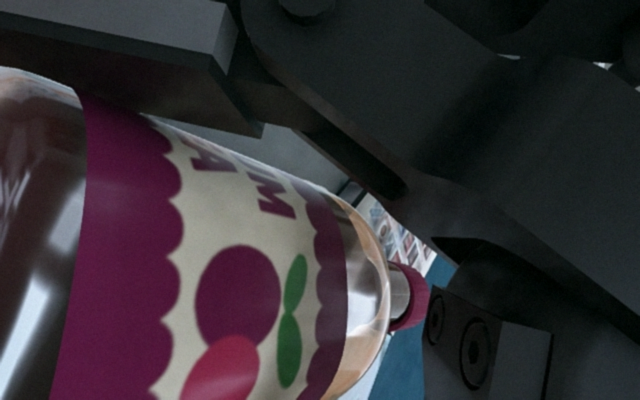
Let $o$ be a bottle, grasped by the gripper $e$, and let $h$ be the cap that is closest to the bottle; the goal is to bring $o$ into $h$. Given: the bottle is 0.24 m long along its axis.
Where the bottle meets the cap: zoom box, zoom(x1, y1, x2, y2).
zoom(230, 110, 520, 400)
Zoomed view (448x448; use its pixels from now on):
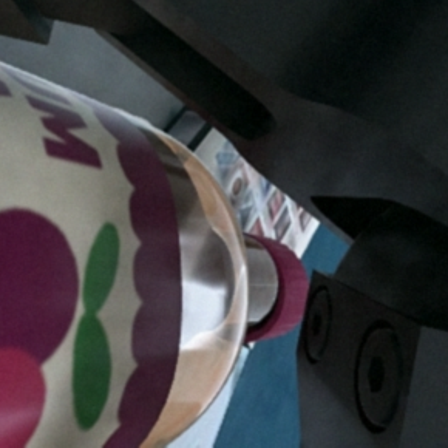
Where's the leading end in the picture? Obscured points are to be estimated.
(234, 279)
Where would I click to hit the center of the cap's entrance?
(234, 285)
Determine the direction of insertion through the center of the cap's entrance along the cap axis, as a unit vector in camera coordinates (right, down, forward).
[0.62, 0.20, 0.76]
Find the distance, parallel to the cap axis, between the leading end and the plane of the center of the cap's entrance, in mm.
4.1 mm
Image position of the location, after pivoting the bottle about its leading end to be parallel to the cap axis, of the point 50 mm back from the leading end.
(117, 279)
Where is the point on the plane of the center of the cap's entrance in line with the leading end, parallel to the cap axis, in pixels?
(241, 279)
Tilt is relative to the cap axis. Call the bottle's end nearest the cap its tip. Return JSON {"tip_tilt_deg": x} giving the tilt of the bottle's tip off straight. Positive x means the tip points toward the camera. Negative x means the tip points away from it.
{"tip_tilt_deg": -2}
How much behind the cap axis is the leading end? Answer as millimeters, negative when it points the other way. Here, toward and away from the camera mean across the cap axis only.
-2.3
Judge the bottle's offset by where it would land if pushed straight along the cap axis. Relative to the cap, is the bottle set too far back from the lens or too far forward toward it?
Too far forward toward the lens, 2.3 mm.
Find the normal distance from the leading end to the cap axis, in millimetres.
2.9 mm
